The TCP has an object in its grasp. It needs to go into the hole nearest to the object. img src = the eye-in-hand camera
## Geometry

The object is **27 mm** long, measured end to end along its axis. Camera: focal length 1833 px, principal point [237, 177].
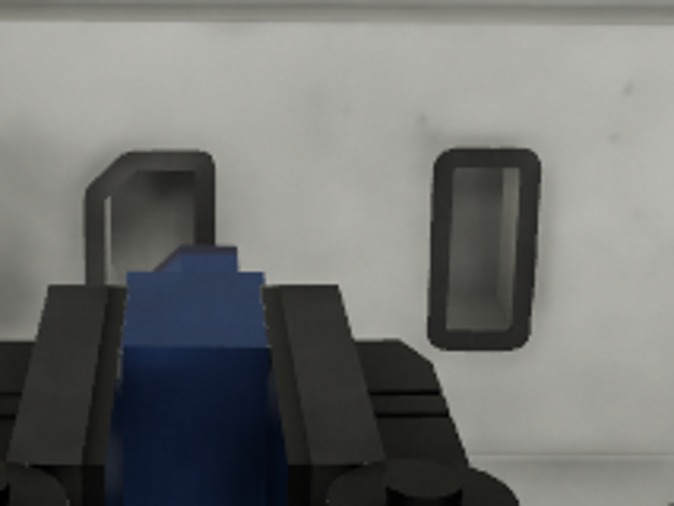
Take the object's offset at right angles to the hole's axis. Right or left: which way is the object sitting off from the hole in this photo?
right
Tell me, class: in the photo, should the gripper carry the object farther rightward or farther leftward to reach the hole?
It should carry it farther leftward.
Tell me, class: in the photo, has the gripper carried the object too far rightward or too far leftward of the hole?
It has carried it too far rightward.
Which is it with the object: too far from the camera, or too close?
Too close to the camera, 3.1 mm.
